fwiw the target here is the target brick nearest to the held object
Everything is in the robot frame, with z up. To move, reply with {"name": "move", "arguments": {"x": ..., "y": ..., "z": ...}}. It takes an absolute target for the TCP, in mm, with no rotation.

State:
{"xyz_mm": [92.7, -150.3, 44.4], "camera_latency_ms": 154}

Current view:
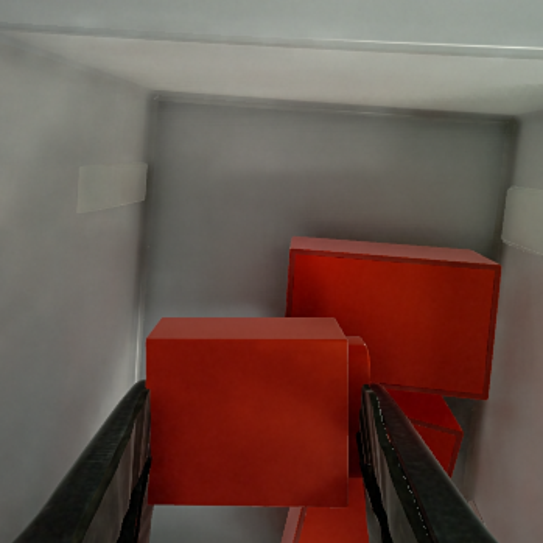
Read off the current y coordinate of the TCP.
-150.3 mm
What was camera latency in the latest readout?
154 ms
